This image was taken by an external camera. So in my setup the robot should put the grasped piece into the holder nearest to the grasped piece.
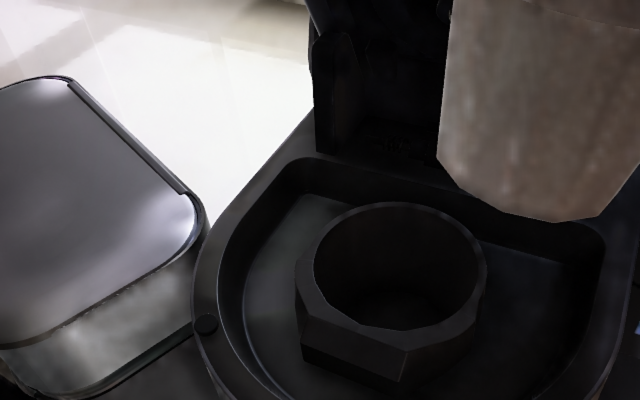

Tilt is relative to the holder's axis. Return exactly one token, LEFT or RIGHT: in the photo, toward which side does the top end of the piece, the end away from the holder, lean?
RIGHT
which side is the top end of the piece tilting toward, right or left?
right
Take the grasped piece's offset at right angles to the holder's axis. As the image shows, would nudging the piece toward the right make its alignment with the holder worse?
Yes
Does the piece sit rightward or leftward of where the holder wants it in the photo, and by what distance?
Rightward, 28.4 mm
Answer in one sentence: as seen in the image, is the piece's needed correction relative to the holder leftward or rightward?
Its needed correction is leftward.
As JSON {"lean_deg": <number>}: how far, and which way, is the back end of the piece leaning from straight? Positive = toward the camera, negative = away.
{"lean_deg": -6}
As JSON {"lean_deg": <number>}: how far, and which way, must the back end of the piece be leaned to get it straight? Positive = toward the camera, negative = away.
{"lean_deg": 6}
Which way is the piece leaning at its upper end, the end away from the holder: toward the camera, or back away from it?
Back away from it
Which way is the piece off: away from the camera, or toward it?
toward
